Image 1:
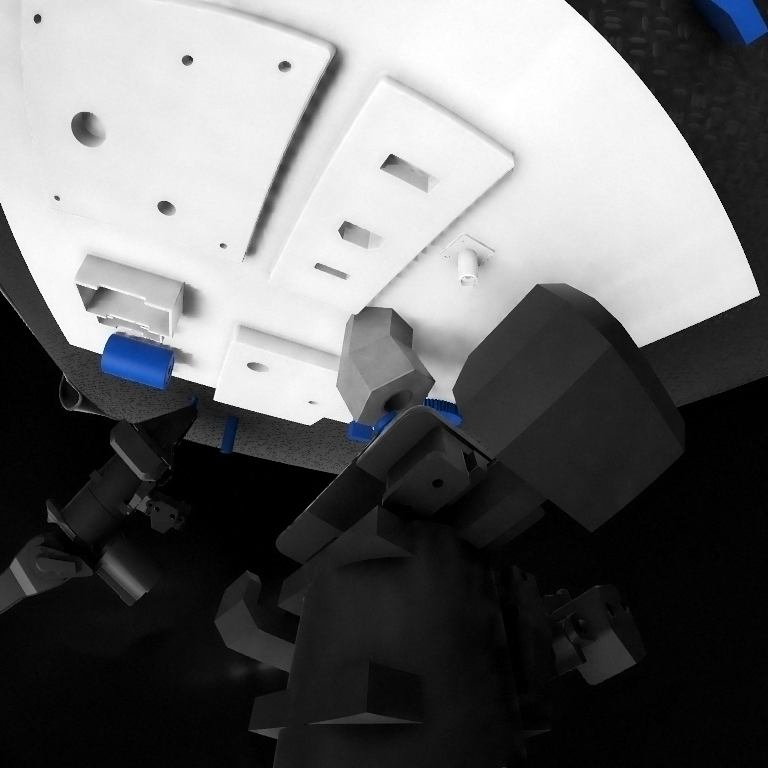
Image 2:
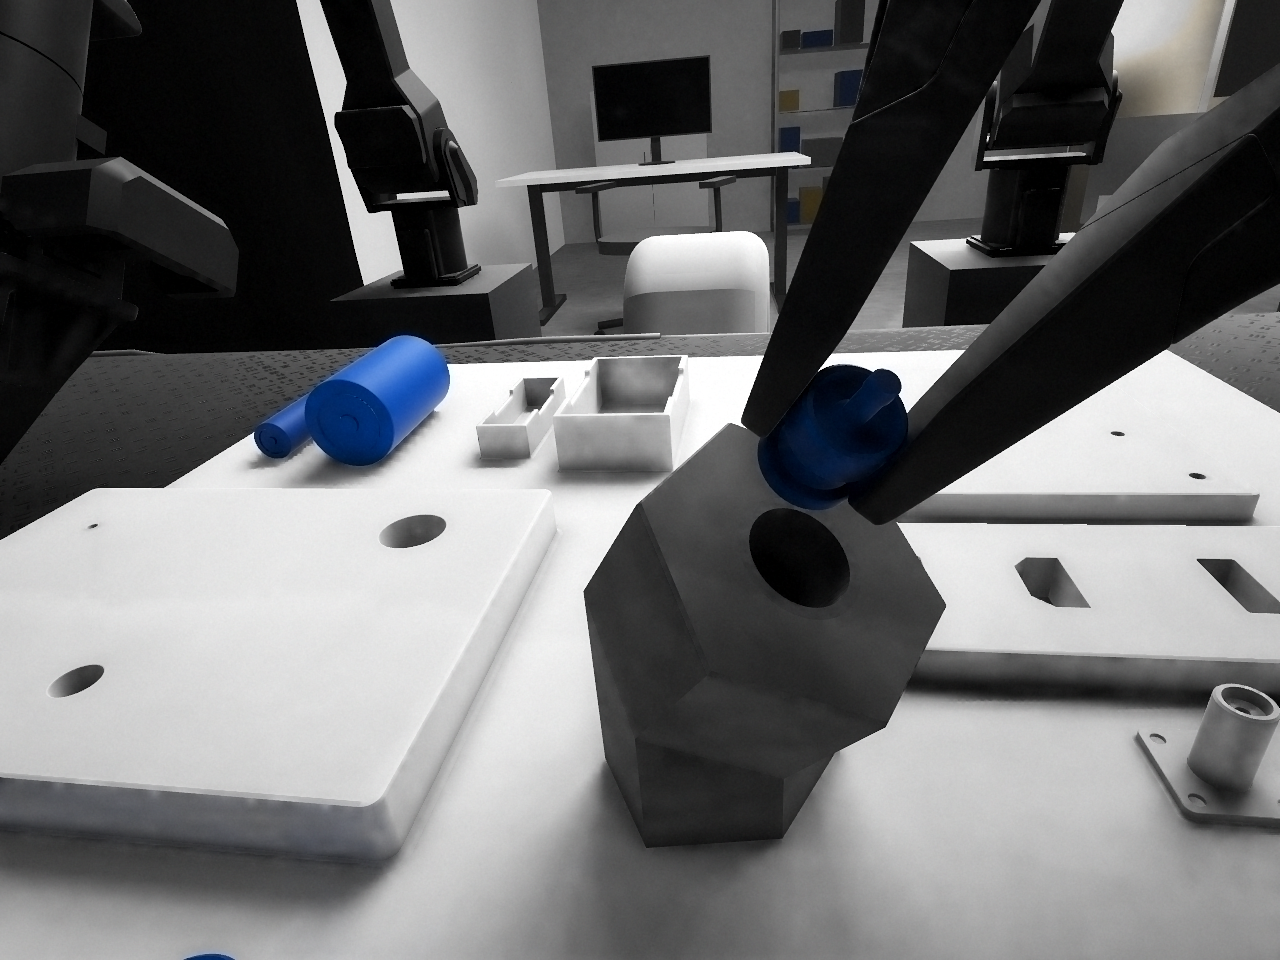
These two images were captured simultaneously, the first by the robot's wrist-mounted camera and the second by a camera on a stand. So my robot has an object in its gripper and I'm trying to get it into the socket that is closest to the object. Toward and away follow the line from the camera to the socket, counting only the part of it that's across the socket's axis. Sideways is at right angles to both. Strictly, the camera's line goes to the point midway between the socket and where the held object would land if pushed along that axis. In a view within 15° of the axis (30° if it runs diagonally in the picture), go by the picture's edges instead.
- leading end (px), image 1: [384, 419]
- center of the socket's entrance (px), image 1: [397, 402]
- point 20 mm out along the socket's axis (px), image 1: [416, 431]
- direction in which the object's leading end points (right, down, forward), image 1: [-0.62, -0.73, 0.28]
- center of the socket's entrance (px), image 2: [800, 555]
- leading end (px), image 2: [807, 461]
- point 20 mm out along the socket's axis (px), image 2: [887, 472]
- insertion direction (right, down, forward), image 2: [-0.33, 0.56, 0.75]
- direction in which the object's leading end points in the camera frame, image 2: [-0.18, 0.37, 0.91]
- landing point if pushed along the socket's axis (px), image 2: [782, 489]
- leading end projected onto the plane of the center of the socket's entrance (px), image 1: [378, 408]
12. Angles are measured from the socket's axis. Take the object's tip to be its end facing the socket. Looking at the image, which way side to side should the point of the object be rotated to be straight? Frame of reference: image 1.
Right
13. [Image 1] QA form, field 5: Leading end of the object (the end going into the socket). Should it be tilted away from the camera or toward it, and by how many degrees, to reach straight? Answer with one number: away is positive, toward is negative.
15°
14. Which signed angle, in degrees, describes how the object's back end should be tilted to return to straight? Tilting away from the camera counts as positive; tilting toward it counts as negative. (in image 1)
-15°
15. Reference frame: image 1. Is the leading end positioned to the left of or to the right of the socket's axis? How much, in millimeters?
left, 10 mm
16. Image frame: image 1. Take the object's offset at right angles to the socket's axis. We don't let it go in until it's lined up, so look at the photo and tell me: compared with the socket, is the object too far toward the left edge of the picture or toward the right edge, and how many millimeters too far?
Toward the left edge, 10 mm
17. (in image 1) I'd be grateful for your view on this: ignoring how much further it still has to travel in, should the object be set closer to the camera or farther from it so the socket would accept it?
farther
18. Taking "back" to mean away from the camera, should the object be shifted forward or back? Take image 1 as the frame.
back
